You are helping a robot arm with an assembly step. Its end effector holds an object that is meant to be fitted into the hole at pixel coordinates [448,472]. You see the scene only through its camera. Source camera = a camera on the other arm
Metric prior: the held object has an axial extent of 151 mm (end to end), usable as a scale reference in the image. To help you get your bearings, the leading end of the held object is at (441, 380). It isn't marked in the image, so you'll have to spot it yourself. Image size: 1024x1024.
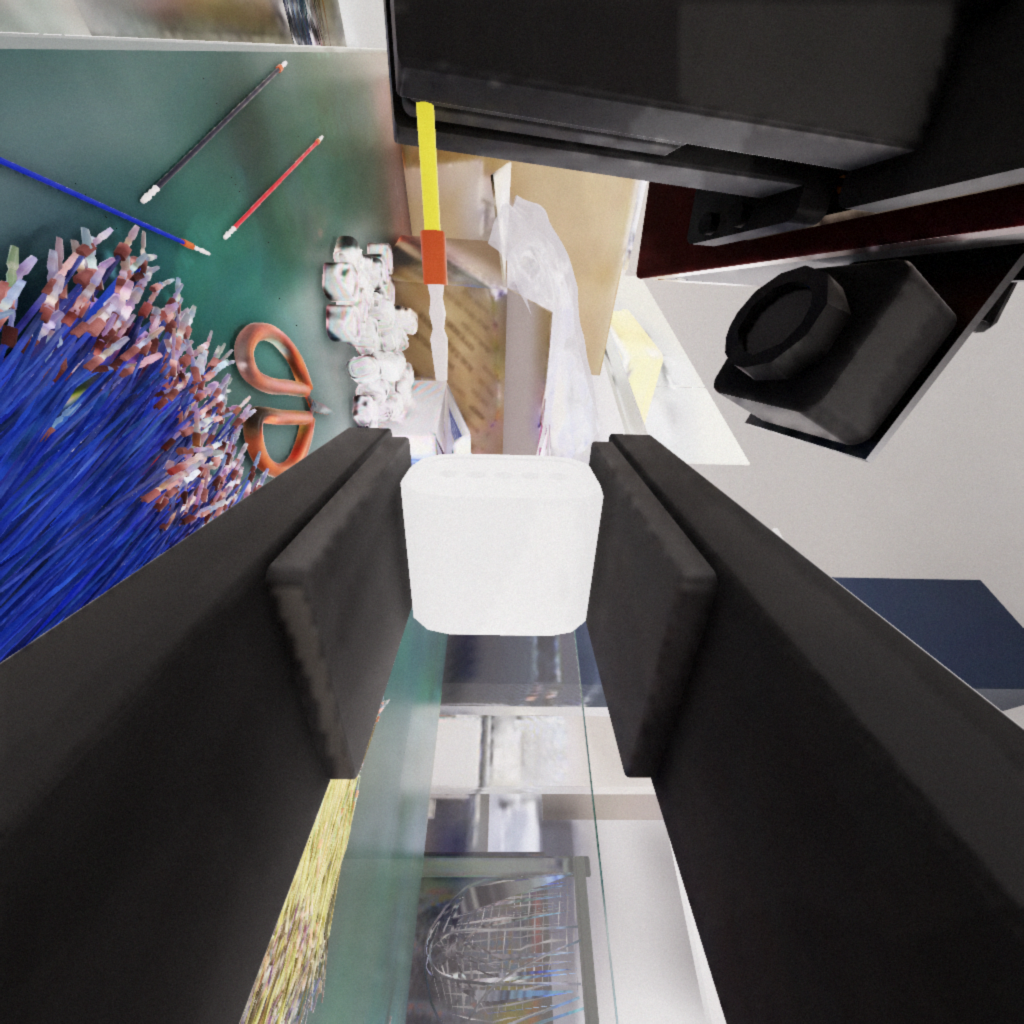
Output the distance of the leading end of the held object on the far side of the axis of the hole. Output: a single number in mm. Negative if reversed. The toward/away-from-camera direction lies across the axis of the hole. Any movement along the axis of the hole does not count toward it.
4.0

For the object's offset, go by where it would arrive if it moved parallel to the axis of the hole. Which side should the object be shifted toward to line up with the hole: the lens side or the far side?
the lens side

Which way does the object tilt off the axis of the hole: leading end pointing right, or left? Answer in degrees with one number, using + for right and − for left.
1

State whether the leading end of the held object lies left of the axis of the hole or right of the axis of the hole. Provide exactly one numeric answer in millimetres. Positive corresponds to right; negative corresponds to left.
-0.5

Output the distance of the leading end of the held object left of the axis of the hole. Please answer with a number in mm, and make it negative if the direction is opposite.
0.5

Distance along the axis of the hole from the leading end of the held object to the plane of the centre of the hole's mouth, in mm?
12.6 mm

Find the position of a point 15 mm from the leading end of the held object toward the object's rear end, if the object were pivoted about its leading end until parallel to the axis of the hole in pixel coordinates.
(436, 257)

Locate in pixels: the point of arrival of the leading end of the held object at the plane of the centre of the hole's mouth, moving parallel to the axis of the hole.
(445, 463)
